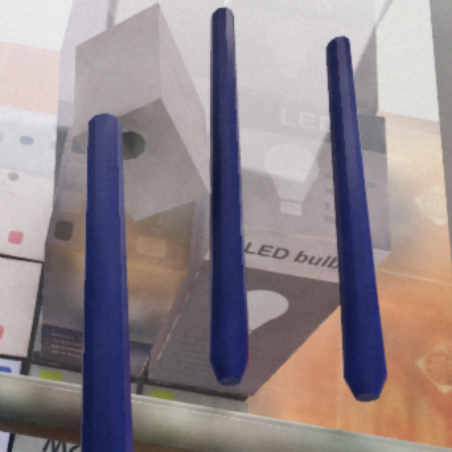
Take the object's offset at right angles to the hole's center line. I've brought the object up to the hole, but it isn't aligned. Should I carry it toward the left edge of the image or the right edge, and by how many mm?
The right edge, 6 mm
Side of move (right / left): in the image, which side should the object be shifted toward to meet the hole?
Right
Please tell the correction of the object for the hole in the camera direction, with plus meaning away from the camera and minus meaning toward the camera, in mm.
+16 mm
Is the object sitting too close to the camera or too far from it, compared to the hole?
Too close
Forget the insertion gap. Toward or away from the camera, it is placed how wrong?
Too much toward the camera
